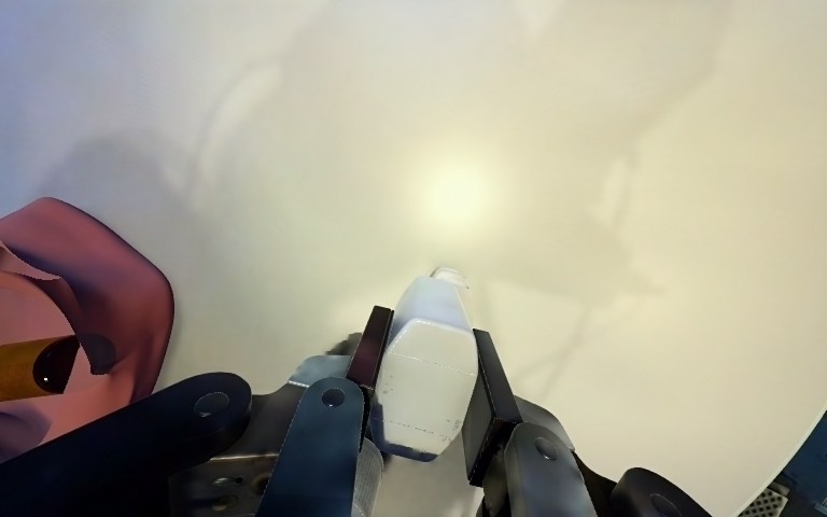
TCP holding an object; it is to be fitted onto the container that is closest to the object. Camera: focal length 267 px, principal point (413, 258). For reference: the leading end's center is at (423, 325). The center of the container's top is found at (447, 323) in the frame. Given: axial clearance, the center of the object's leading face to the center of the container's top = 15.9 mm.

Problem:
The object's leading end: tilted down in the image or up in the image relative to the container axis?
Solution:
Up

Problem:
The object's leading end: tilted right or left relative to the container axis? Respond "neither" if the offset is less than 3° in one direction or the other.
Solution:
neither

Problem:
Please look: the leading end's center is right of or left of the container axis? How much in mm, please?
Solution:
Left, 11.3 mm

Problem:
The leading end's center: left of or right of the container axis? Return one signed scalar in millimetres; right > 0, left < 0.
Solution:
-11.3

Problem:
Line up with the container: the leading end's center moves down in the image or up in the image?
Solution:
Down

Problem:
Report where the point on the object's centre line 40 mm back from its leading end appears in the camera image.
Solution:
(422, 386)

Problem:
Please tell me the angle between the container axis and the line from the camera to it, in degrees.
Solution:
16°

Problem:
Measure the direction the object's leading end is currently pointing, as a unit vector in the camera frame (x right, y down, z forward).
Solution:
[0.05, -0.21, 0.98]

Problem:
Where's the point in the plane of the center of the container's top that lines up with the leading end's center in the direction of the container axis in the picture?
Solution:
(424, 316)

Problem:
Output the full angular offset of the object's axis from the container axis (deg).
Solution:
10°
